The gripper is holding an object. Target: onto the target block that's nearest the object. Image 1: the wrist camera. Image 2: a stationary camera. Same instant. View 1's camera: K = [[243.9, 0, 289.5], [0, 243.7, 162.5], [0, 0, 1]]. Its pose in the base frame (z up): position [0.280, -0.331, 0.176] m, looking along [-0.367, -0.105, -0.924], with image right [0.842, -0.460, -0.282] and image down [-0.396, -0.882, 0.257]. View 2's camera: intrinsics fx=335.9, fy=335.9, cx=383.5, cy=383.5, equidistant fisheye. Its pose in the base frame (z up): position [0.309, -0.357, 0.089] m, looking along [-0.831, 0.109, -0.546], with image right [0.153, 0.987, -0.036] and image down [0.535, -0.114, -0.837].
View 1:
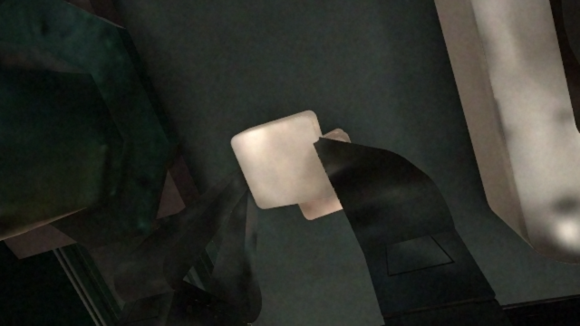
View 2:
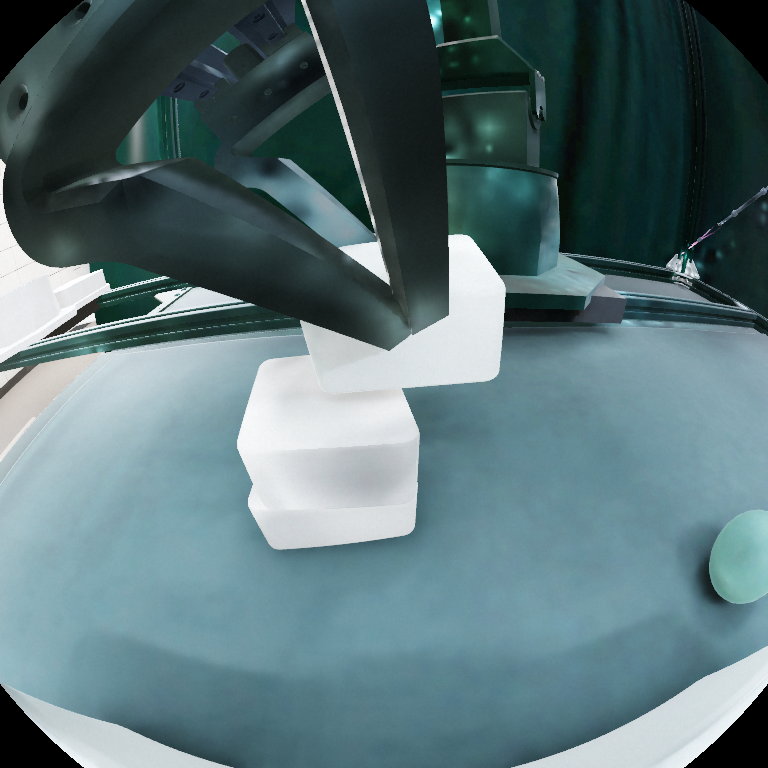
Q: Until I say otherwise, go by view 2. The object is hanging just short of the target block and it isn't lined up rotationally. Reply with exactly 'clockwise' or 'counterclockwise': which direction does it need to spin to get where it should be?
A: counterclockwise
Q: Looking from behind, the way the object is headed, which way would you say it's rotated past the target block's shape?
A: Clockwise.
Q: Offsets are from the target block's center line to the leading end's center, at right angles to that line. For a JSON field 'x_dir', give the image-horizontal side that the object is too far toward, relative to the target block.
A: right
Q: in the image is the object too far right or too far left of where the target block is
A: too far right
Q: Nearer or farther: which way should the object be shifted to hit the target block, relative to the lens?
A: Nearer
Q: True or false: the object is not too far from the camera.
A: False
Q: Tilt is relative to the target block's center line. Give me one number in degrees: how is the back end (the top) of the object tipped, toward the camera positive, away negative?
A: +6°
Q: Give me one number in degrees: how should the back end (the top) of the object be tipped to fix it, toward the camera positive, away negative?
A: -6°
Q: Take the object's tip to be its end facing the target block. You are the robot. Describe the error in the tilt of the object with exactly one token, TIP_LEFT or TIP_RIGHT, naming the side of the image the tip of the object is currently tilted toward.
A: TIP_RIGHT
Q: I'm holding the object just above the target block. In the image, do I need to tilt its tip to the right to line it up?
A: No
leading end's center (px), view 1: (289, 155)
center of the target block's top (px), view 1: (323, 181)
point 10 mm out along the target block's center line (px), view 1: (320, 187)
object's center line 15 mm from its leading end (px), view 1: (284, 163)
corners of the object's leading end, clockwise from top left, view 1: (243, 130), (313, 107), (335, 179), (268, 196)
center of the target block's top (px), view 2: (323, 389)
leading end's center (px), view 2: (407, 339)
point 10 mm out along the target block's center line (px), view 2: (317, 353)
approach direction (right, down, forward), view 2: [0.04, 0.84, 0.55]
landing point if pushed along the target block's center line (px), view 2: (407, 363)
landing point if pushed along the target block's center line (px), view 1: (293, 152)
